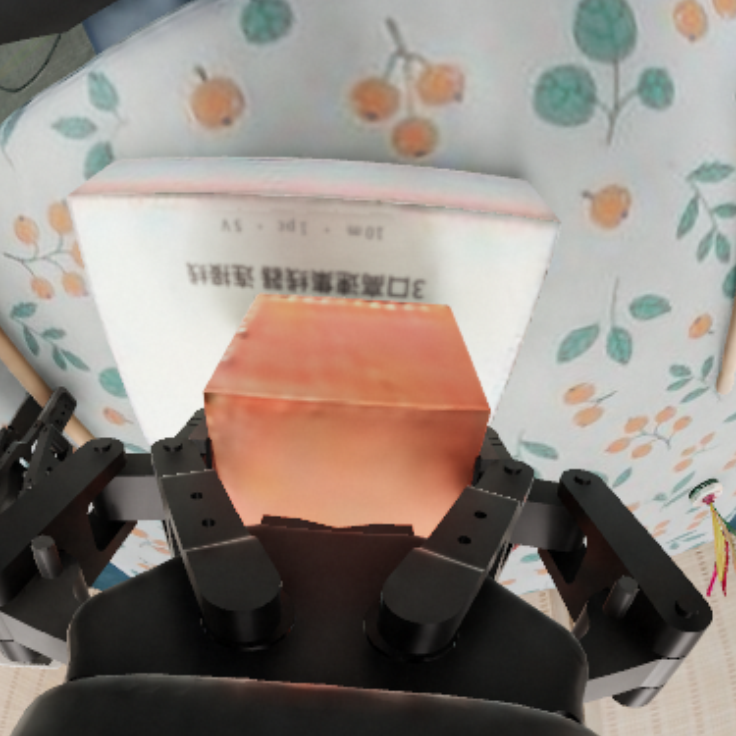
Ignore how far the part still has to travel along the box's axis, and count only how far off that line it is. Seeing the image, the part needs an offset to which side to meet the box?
The left
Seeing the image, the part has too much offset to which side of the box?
The right
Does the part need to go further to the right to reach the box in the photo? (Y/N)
N
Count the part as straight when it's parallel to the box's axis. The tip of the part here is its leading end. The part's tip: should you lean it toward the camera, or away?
toward
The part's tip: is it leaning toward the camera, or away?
away
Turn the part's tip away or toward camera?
toward
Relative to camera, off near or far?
Near
